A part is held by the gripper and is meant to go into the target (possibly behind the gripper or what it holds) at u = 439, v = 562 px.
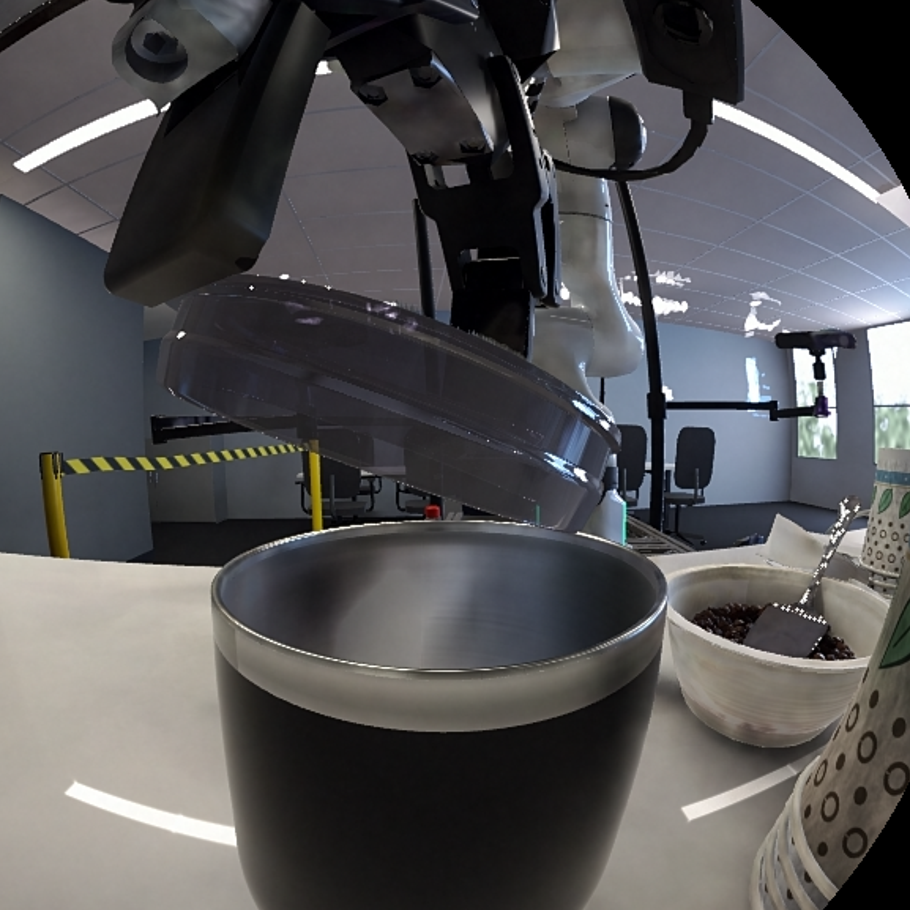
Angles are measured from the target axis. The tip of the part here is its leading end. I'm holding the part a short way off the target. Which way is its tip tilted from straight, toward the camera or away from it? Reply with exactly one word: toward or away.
away
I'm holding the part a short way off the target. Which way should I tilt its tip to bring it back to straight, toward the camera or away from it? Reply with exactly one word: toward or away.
toward
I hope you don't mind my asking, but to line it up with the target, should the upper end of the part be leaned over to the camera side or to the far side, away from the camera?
Far side
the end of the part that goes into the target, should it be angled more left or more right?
right
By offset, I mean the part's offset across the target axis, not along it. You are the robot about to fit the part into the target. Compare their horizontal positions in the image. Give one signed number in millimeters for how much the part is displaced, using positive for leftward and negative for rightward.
+11.7 mm
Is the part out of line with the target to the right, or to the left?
left
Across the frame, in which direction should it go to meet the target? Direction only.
right
